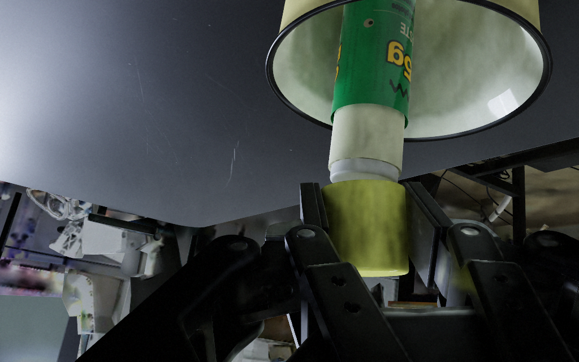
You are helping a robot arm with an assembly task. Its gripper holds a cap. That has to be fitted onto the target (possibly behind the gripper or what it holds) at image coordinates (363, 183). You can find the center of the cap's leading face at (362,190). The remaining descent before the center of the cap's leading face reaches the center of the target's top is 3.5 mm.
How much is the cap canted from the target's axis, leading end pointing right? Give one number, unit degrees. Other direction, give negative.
-7
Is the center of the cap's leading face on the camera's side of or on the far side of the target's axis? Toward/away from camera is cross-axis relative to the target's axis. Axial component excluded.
Camera's side
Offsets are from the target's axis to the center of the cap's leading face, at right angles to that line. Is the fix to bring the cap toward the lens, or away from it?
Away from the lens, 2.4 mm.
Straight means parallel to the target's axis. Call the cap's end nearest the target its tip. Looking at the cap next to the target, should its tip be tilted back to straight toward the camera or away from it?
Its tip should be tilted back away from the camera.
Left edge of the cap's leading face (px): (320,191)
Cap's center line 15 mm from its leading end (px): (363,231)
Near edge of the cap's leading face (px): (363,179)
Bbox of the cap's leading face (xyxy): [320, 179, 404, 200]
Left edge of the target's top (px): (329,180)
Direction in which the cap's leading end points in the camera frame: [0.01, -0.96, 0.27]
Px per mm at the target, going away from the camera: 0.9
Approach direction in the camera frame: [0.14, -0.94, 0.30]
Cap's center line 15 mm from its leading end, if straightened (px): (358,230)
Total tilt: 8°
